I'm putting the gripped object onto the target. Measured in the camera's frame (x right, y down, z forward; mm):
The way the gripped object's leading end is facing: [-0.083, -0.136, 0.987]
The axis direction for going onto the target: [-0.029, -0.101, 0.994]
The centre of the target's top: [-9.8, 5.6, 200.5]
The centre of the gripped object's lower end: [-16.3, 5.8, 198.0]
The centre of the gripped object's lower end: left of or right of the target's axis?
Left
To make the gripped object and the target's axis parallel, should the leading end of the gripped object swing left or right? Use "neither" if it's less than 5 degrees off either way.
neither
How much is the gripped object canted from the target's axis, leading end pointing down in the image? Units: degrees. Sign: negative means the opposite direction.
-2
